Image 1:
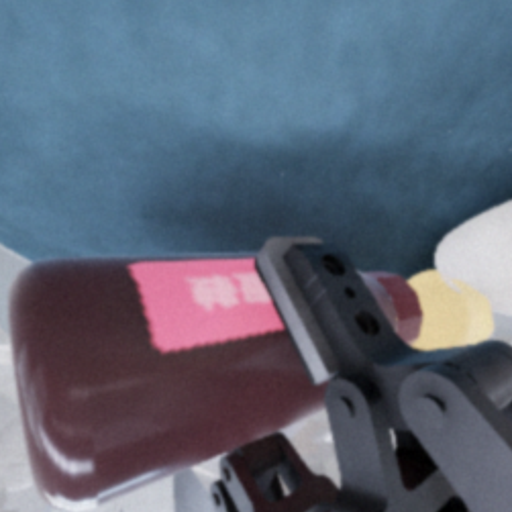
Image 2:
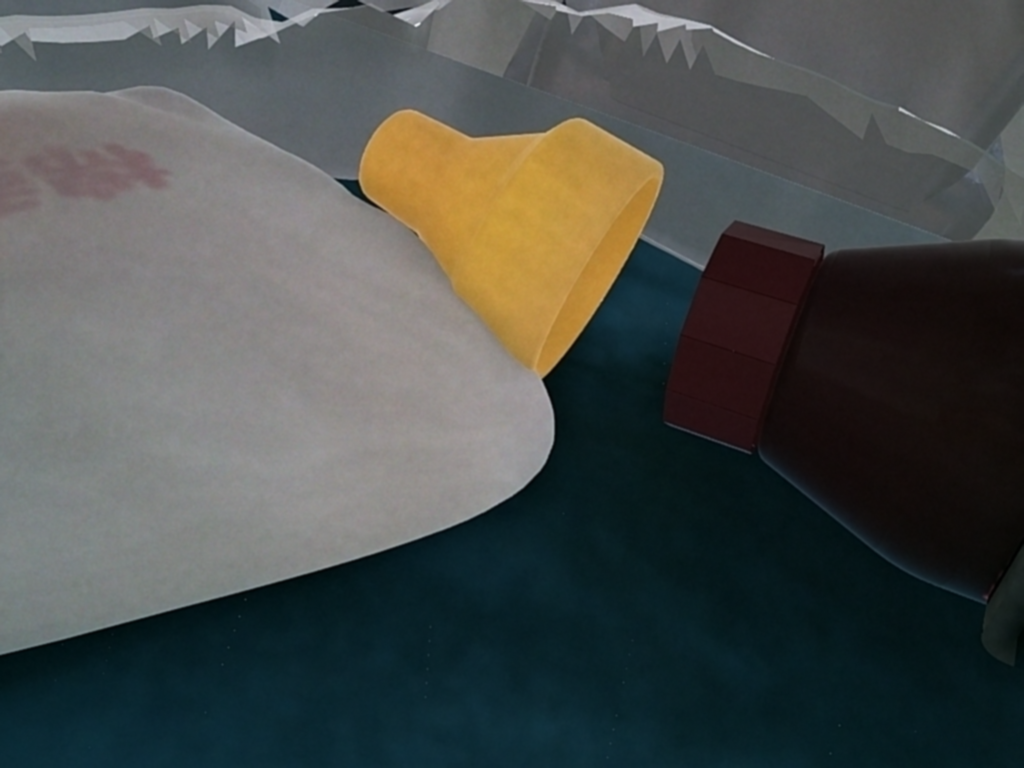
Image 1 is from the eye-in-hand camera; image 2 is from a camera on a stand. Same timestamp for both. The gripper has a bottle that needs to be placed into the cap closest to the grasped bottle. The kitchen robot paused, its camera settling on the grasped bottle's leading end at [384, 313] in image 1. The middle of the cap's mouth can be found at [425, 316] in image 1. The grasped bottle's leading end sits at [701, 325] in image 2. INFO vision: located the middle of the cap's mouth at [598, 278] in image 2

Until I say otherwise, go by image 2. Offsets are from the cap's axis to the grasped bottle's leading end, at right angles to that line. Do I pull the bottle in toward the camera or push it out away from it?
Pull it in toward the camera, 7.1 mm.

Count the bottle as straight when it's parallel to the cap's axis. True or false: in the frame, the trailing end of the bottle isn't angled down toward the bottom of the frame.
True

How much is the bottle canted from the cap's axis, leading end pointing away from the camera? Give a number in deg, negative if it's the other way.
7.4

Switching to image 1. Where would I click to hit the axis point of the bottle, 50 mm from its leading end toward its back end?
[296, 332]

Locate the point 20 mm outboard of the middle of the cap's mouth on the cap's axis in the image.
[396, 310]

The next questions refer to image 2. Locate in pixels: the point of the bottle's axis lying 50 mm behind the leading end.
[1005, 421]

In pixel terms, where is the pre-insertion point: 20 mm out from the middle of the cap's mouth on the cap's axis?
[700, 340]

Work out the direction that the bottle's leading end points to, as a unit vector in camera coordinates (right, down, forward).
[-0.90, -0.32, 0.31]

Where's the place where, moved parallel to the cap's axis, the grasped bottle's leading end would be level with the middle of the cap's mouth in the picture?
[609, 270]

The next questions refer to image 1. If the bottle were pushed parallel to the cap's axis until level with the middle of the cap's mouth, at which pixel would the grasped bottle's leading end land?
[412, 318]

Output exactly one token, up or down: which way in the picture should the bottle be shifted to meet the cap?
up

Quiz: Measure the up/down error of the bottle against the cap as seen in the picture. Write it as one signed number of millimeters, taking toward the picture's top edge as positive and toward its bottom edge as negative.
-2.0 mm
